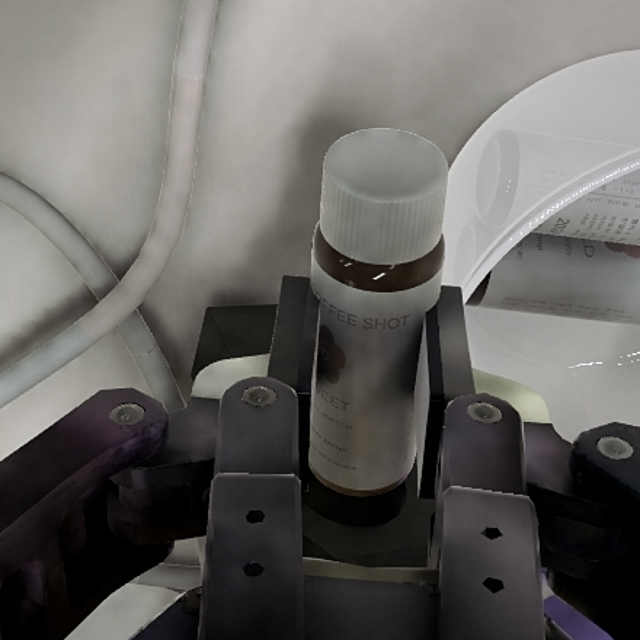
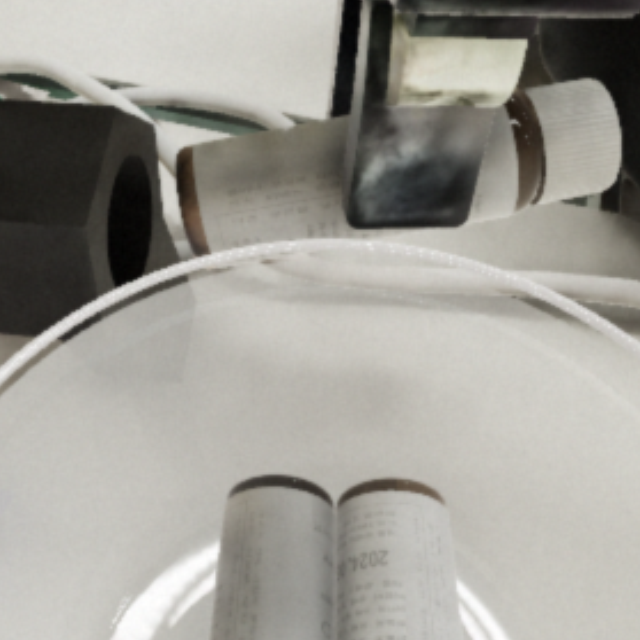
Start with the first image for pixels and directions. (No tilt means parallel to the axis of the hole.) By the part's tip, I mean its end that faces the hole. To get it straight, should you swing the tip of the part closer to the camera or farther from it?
closer
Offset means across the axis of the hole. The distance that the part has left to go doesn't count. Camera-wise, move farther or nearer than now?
Farther
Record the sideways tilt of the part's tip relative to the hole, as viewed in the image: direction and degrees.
Right, 9°
